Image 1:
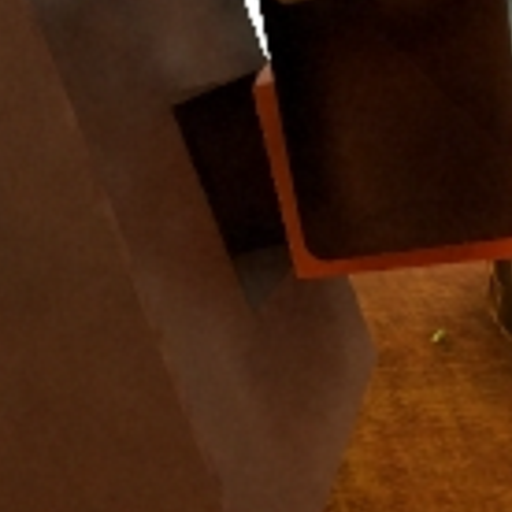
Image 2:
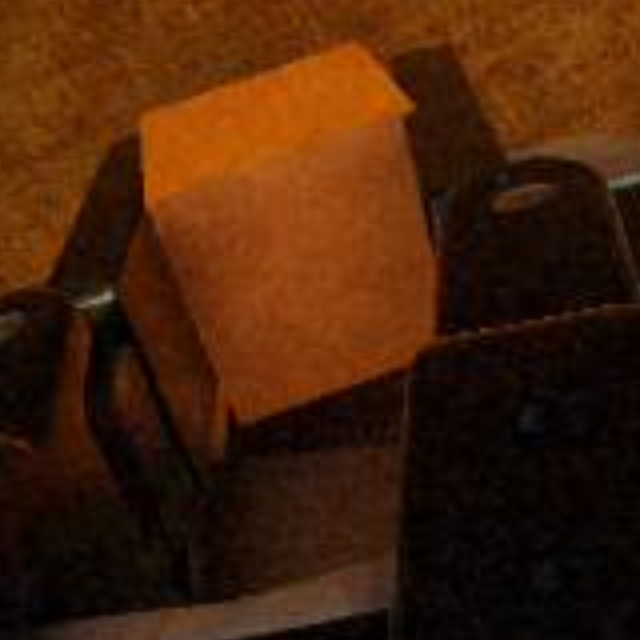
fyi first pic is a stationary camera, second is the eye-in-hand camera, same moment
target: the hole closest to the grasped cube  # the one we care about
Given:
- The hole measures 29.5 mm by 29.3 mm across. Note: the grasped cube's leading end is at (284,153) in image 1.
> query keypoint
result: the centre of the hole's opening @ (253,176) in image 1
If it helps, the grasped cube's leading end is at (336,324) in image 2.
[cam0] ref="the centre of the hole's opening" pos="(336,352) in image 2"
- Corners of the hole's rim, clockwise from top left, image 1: (165,93), (255,70), (317,235), (252,316)
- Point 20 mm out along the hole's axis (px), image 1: (392,133)
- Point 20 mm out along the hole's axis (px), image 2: (322,205)
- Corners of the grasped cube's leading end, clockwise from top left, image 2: (215,310), (416,238), (480,339), (239,427)
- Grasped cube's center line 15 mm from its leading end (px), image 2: (293,202)
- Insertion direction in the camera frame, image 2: [0.02, 0.79, 0.61]
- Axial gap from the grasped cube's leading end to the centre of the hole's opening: 6 mm
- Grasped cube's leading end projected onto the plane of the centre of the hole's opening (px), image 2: (339,363)
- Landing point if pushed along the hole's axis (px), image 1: (248,164)
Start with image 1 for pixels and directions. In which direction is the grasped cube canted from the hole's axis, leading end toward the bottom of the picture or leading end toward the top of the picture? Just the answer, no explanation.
Up
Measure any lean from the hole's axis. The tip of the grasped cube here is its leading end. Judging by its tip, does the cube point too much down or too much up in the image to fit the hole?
up
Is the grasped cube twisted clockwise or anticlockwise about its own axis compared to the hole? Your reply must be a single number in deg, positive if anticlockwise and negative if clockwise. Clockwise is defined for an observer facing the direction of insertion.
10
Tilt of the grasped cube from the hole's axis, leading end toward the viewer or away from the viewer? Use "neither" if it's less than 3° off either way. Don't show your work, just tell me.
Toward
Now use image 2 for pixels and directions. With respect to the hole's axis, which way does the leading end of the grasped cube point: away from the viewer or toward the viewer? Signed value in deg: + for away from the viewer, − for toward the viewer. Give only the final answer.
-10
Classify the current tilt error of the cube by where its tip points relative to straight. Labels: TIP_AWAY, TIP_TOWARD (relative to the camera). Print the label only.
TIP_TOWARD
